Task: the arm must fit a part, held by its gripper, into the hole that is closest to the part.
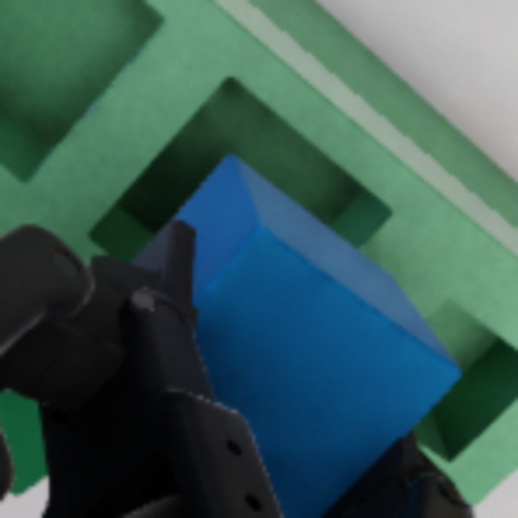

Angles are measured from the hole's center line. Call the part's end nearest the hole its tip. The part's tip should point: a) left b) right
b
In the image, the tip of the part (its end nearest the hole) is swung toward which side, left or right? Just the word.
left
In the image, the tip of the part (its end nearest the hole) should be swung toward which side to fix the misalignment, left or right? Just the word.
right
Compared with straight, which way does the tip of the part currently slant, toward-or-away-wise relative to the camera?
Away from the camera
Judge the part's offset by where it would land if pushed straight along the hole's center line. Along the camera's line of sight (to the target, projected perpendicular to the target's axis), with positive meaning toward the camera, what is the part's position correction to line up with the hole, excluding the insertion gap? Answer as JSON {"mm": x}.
{"mm": 14.2}
